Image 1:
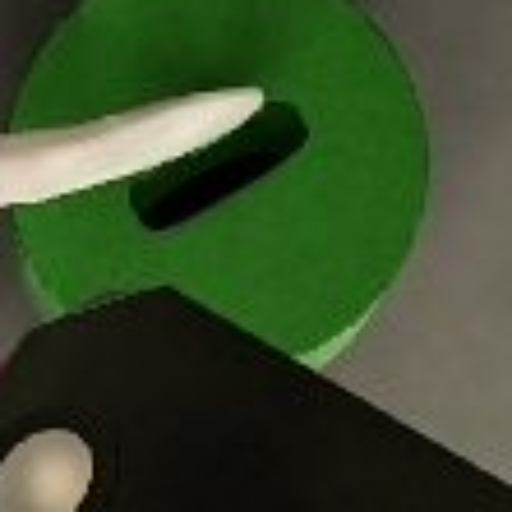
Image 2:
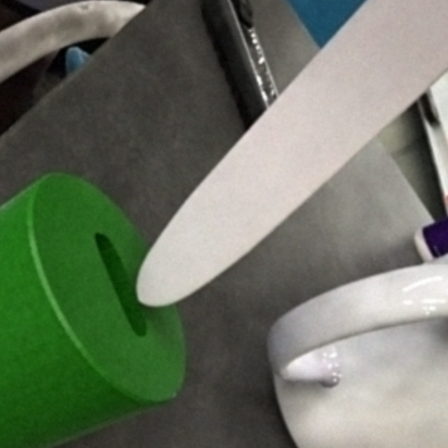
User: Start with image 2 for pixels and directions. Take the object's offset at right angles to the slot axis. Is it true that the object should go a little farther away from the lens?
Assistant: No
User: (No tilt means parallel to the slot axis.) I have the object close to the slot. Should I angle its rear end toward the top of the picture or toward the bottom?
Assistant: Bottom
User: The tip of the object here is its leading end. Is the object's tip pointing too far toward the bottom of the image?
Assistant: Yes
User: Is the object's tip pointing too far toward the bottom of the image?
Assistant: Yes
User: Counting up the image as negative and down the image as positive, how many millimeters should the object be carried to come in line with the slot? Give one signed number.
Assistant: -4.2 mm
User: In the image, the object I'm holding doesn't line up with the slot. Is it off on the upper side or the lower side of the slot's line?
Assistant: lower
